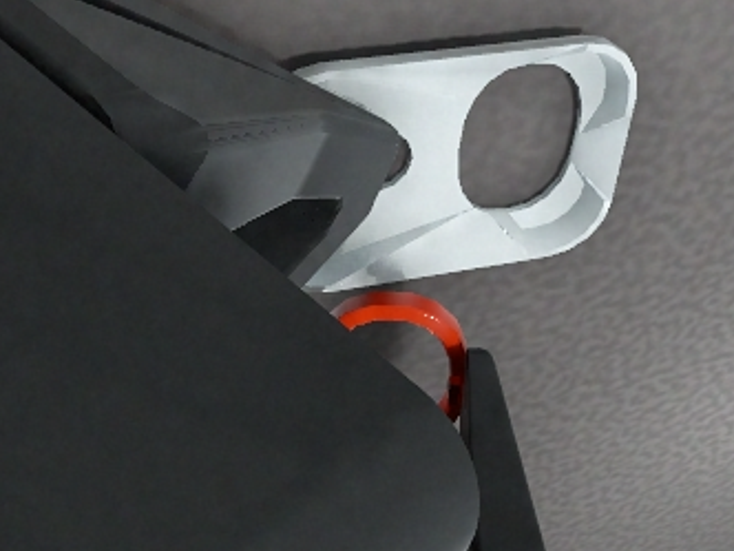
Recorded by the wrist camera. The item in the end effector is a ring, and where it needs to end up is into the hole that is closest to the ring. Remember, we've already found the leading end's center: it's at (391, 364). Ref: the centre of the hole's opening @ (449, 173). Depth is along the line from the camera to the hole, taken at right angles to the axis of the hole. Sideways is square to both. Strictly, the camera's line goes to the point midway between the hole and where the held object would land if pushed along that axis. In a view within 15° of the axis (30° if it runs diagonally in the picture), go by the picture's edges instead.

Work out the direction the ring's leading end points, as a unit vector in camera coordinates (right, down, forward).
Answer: [0.03, -0.64, 0.76]
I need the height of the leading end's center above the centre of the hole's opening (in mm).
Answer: 11 mm
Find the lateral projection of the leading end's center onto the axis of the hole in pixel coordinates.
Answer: (477, 222)
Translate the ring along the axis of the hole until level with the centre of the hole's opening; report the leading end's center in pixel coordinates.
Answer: (370, 313)
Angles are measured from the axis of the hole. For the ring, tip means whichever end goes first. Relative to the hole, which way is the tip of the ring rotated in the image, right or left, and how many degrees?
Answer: Right, 16 degrees
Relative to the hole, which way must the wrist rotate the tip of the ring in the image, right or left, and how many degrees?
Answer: Left, 16 degrees
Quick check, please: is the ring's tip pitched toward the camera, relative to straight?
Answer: No
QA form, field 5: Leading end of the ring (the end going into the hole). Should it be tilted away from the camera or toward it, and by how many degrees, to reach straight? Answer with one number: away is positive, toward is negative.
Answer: -10°
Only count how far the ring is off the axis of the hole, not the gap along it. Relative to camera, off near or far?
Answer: Far
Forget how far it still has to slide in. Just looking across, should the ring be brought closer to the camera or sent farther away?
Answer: closer
